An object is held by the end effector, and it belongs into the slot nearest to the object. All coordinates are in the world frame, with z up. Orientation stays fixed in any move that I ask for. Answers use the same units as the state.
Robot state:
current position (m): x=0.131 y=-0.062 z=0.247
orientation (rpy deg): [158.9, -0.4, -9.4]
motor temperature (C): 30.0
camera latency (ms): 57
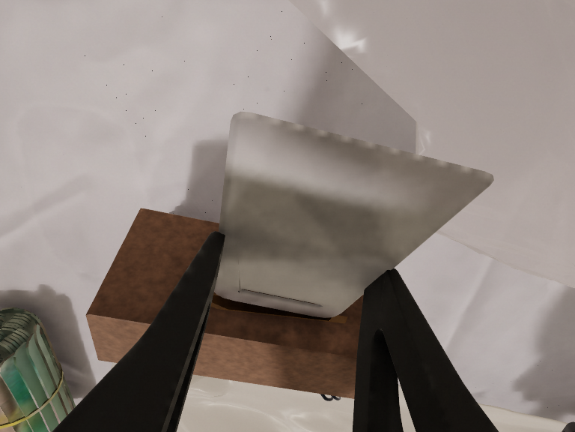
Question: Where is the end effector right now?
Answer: x=0.131 y=-0.062 z=0.247
